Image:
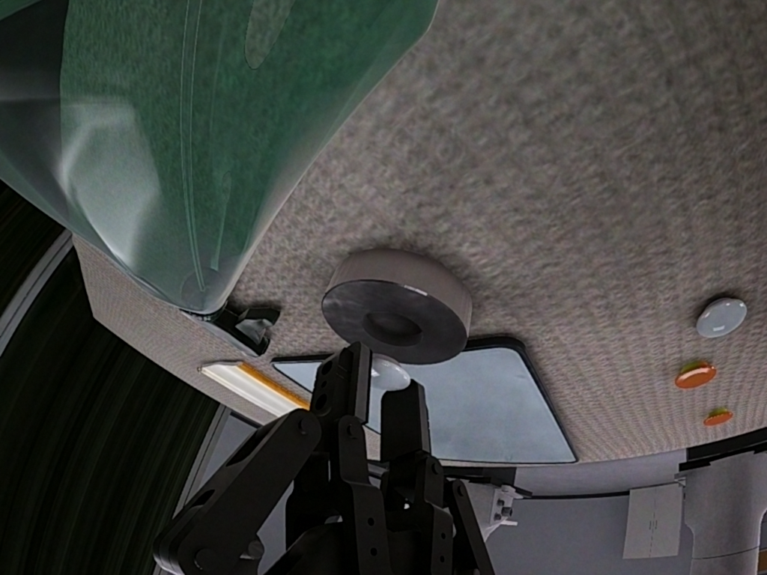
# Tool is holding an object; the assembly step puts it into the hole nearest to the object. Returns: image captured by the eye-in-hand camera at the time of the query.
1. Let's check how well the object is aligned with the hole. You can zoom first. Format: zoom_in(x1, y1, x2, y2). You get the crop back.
zoom_in(310, 290, 440, 420)
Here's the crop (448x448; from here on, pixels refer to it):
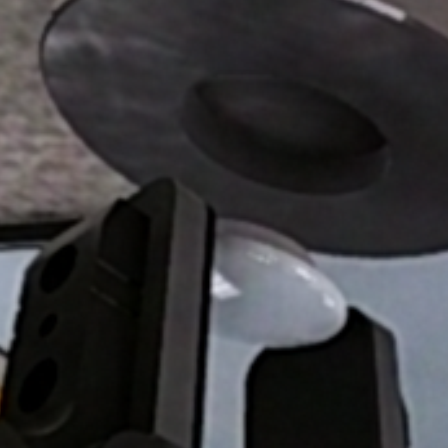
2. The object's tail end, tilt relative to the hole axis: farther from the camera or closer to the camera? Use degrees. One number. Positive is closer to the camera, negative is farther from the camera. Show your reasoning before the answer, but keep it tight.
Leading end at [246, 255]
10 mm back along its center line: [226, 321]
If it were straight, that would be at [225, 322]
The difference has a component of 0.7 px closer to the camera
At about 2.63 px/mm, that's 0.7 / 2.63 = 0.3 mm
Its tail end leans asin(0.3 / 10) = 2° that way, so its leading end points farther from the camera
=> 2
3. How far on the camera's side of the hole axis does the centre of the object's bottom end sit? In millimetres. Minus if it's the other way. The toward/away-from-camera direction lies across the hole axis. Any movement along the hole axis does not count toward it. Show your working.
Leading end at [246, 255], hole at [282, 138]
Gap along the axis ≈ 17.1 mm
Pushed straight in, it lands at [278, 149]
Its miss has a component of 11.3 px farther from the camera
Scale that way ≈ 3.5 px/mm
Offset = 11.3 / 3.5 = 3.2 mm
=> -3.2
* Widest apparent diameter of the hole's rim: 220 px
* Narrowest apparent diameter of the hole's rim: 109 px
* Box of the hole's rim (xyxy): [177, 73, 390, 195]
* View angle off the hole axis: 60°
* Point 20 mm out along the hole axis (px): [243, 265]
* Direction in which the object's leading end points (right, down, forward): [0.25, -0.75, 0.61]
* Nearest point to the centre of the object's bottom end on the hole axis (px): [249, 246]
